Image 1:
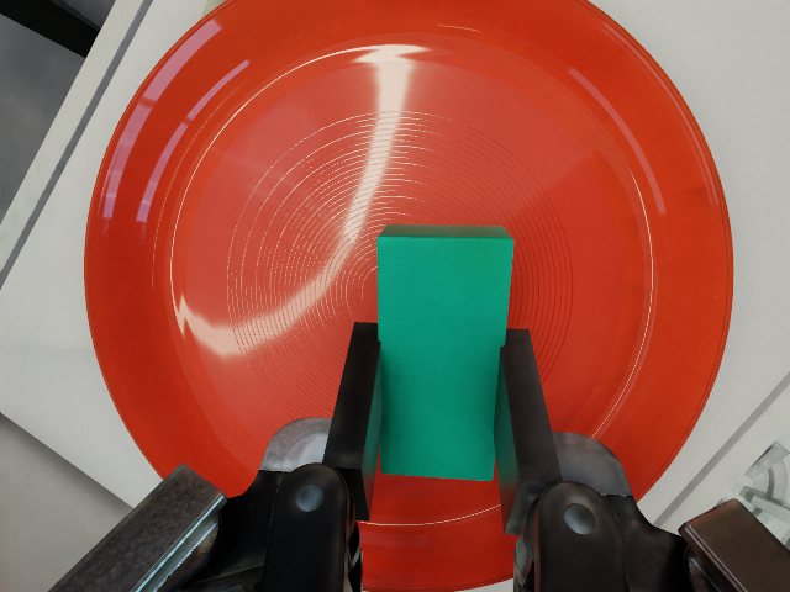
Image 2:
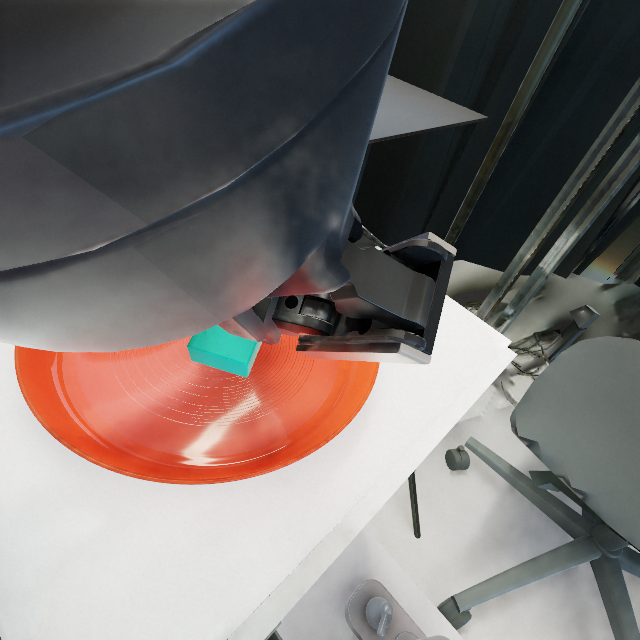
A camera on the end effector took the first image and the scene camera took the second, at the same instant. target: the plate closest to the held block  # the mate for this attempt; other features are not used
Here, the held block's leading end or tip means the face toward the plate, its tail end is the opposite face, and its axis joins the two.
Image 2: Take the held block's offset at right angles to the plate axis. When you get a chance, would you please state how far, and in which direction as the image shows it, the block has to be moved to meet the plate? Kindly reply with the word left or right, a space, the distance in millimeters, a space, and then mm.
left 12.1 mm

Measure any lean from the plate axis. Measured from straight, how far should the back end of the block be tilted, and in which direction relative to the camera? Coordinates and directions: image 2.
12°, away from the camera

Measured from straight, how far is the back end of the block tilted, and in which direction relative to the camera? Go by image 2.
12°, toward the camera

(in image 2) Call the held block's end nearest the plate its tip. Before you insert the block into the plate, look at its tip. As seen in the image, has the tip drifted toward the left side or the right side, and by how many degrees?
The right side, 4 degrees

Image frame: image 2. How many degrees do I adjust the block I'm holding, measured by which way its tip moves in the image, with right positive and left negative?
-4°

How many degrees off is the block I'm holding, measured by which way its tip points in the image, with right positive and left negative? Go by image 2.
4°

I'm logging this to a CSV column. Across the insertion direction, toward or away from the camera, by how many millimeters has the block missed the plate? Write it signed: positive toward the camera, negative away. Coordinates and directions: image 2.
13.4
